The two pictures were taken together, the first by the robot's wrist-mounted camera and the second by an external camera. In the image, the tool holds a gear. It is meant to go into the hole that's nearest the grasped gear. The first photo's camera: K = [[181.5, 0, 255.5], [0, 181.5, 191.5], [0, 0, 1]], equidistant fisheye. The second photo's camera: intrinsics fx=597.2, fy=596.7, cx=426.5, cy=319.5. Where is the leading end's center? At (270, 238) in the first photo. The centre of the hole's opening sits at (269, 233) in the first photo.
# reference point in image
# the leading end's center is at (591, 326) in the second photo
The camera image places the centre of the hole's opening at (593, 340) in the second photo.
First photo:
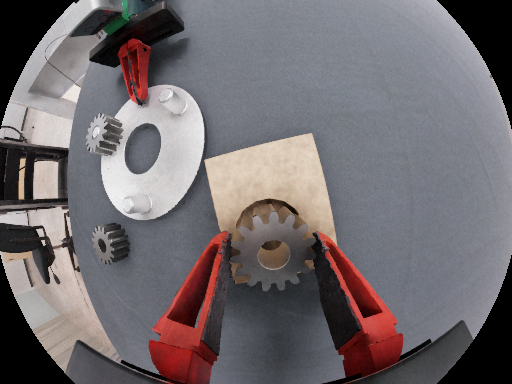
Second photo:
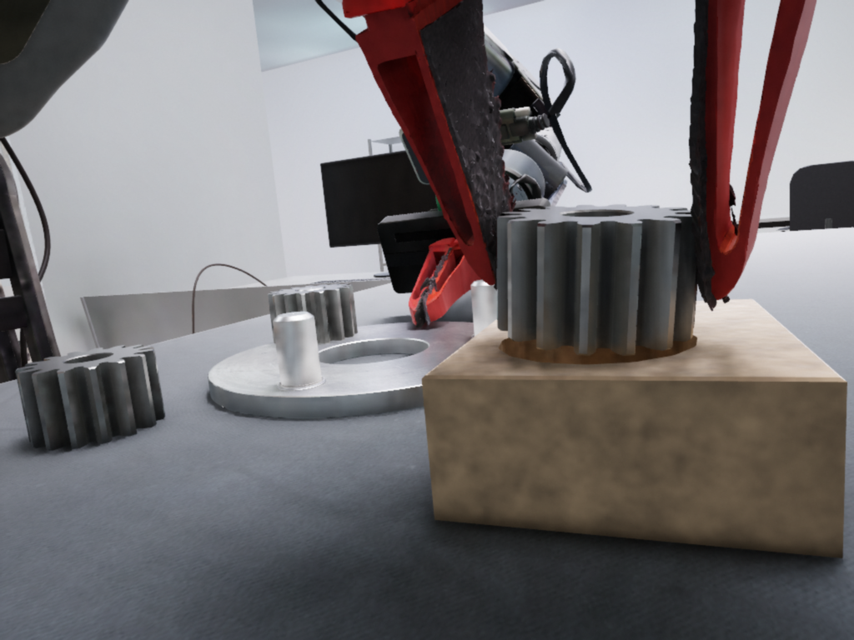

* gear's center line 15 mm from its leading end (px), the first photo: (272, 247)
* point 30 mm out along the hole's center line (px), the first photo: (267, 248)
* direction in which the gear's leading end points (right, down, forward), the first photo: [0.01, -0.06, 1.00]
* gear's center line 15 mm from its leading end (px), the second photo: (594, 260)
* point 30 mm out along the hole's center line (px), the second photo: (588, 208)
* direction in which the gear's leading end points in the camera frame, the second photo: [0.04, 0.96, 0.27]
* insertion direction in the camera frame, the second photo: [0.09, 0.98, 0.16]
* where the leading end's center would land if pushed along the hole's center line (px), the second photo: (592, 342)
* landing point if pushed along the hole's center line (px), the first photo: (270, 237)

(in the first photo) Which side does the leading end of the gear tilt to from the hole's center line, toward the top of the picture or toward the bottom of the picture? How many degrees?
4° up

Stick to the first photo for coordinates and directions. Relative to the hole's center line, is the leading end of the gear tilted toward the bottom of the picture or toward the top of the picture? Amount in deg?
4° up

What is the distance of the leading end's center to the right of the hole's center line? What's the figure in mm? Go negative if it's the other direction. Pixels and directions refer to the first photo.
+0.4

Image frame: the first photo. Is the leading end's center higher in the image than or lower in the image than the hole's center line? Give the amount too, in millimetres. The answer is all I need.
2.2 mm lower

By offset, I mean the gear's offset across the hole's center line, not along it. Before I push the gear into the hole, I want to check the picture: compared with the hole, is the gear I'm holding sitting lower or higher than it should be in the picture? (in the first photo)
lower

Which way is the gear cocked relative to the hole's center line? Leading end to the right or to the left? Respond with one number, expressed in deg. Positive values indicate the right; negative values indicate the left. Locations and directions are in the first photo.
-6

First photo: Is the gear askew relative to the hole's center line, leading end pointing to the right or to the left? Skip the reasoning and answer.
left
